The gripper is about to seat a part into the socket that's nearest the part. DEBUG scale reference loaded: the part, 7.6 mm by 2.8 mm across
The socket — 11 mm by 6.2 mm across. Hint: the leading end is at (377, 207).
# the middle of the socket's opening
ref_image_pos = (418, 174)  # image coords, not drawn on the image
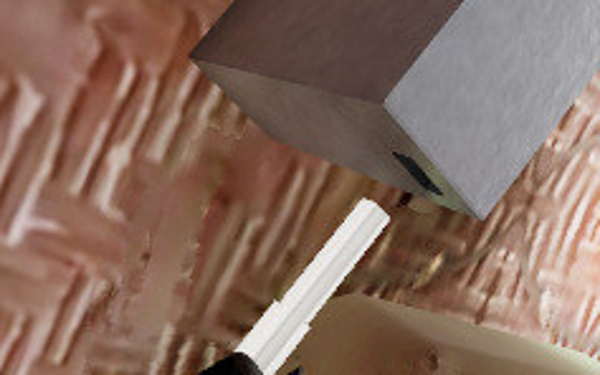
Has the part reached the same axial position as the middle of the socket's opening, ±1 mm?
no

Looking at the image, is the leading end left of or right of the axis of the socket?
left

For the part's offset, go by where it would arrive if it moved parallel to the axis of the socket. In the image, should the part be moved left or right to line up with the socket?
Right

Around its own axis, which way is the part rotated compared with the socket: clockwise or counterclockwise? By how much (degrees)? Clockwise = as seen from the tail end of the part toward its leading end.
Hard to tell from this view: somewhere between 4° clockwise and 24° counterclockwise. A closer look or another angle would help.

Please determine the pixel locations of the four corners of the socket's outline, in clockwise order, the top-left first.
(390, 151), (411, 158), (446, 197), (424, 189)

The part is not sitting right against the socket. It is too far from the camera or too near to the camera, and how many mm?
Too far from the camera, by 5.7 mm.

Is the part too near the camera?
No

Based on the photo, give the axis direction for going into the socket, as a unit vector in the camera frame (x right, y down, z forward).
[0.62, -0.78, 0.11]

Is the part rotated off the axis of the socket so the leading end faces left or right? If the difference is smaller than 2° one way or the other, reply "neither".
neither

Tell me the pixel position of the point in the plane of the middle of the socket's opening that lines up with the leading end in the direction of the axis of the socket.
(404, 173)

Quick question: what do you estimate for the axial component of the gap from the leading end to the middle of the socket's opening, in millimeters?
7.8 mm

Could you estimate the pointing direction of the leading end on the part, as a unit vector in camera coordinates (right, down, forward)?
[0.62, -0.78, 0.10]
